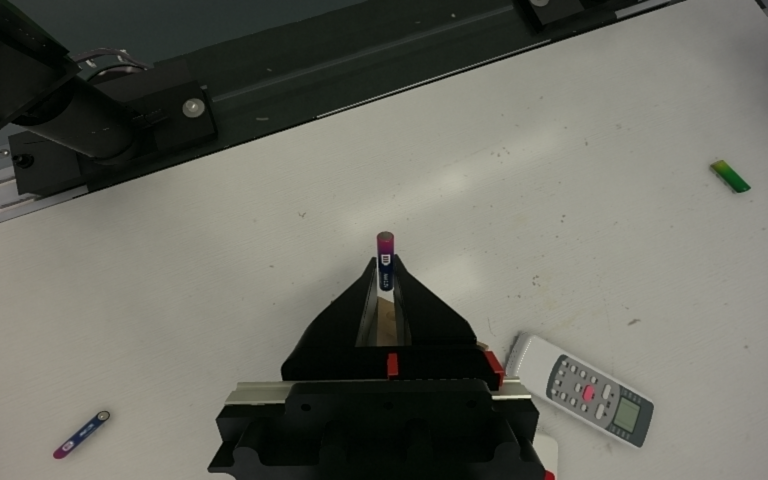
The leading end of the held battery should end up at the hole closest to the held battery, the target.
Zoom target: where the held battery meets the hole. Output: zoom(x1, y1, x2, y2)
zoom(330, 230, 440, 340)
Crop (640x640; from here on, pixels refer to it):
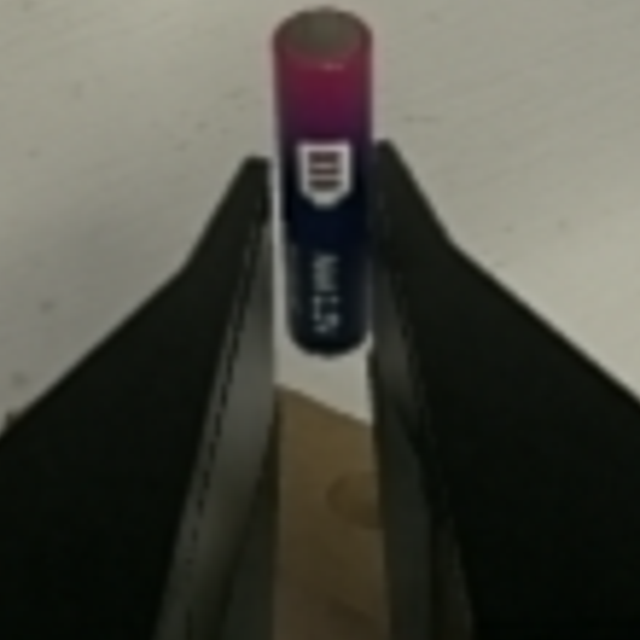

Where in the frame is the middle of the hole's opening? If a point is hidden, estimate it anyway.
[382, 499]

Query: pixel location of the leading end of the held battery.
[329, 333]

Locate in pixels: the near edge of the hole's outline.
[381, 531]

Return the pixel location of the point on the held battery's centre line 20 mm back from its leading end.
[326, 213]

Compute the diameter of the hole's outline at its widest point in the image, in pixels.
114

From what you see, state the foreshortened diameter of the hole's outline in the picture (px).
59

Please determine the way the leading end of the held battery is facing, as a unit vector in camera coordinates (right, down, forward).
[0.02, 0.79, 0.62]

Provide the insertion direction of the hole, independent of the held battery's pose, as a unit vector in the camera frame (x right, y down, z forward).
[-0.07, 0.98, 0.21]

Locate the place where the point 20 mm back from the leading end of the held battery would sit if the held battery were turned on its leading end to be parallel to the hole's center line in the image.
[341, 172]

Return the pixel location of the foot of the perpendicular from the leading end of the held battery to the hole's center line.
[395, 340]

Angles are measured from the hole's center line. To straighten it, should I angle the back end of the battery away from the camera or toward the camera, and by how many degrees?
Away from the camera, 26.4 degrees

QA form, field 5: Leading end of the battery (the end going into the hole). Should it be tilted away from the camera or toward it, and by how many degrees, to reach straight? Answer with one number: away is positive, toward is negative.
-26.4°

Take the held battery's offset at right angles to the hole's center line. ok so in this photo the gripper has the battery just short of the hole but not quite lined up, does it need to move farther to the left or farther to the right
farther to the right

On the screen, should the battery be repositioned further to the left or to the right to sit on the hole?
It should be repositioned further to the right.

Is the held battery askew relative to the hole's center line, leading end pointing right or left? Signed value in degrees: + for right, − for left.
+3.1
